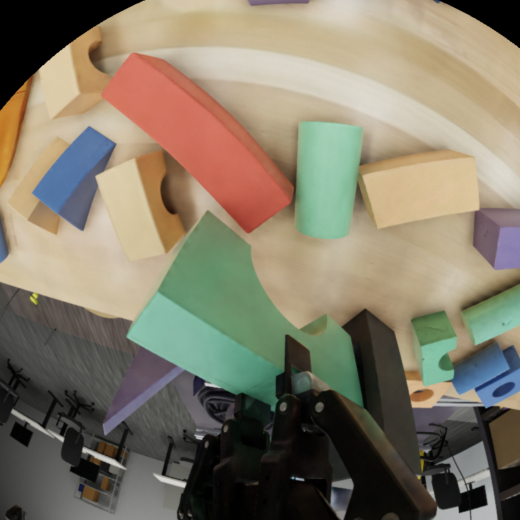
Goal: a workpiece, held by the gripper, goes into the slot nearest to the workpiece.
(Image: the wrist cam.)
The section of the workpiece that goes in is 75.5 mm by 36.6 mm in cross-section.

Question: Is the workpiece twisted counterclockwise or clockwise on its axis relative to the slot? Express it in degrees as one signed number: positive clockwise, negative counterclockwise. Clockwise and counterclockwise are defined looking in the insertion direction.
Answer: -1
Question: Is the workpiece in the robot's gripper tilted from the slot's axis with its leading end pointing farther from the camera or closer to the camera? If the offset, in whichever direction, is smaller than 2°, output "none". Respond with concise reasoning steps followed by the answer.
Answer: Leading end at (338, 381)
50 mm back along its center line: (299, 354)
If it were straight, that would be at (288, 355)
The difference has a component of 7.1 px closer to the camera
At about 0.61 px/mm, that's 7.1 / 0.61 = 11.6 mm
Its rear end leans asin(11.6 / 50) = 13° that way, so its leading end points farther from the camera
Answer: farther
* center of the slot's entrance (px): (347, 386)
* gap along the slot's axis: 10.0 mm
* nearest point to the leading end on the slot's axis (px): (338, 382)
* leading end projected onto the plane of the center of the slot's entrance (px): (347, 386)
